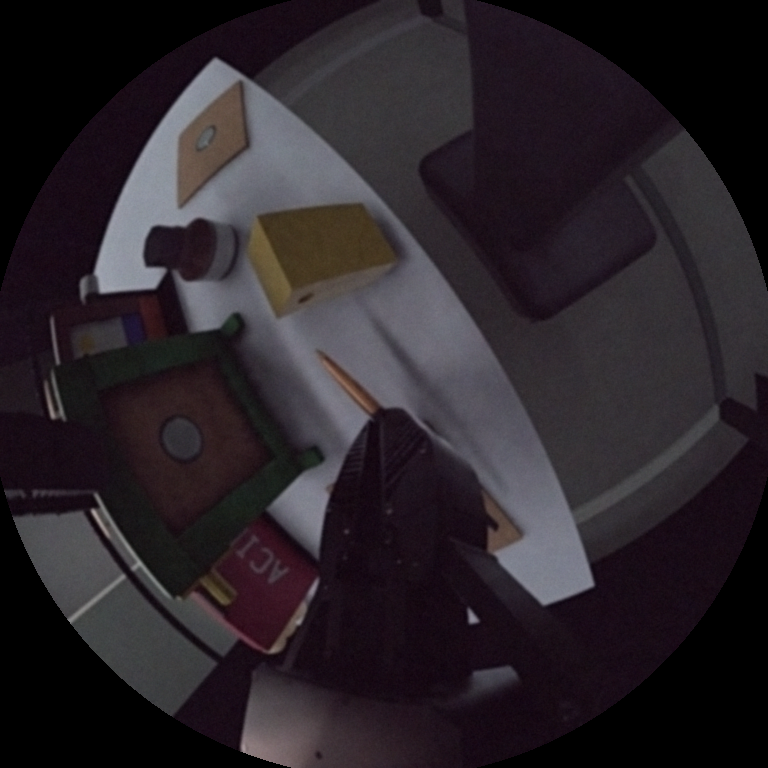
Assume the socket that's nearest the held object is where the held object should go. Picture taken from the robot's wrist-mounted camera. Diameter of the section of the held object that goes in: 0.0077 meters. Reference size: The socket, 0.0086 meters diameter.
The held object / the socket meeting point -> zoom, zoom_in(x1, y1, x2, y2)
zoom_in(240, 260, 400, 420)
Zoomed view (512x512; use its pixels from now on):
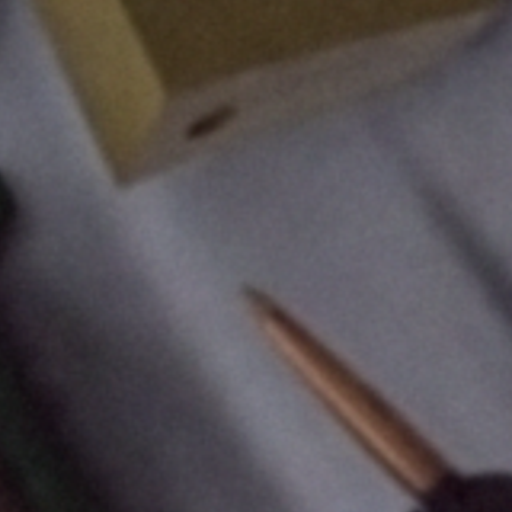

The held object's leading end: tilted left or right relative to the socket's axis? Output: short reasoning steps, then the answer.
Leading end at (241, 286)
30 mm back along its center line: (381, 430)
If it were straight, that would be at (337, 463)
The difference has a component of 54.4 px right
At about 6.69 px/mm, that's 54.4 / 6.69 = 8.1 mm
Its back end leans asin(8.1 / 30) = 16° that way, so its leading end points left
Final answer: Left

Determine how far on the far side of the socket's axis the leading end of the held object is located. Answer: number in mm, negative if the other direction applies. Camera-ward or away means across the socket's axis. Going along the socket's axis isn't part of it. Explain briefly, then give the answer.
Leading end at (241, 286), socket at (211, 122)
Gap along the axis ≈ 22.5 mm
Pushed straight in, it lands at (175, 157)
Its miss has a component of 14.3 px farther from the camera
Scale that way ≈ 1.97 px/mm
Offset = 14.3 / 1.97 = 7.3 mm
Final answer: 7.3
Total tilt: 16°
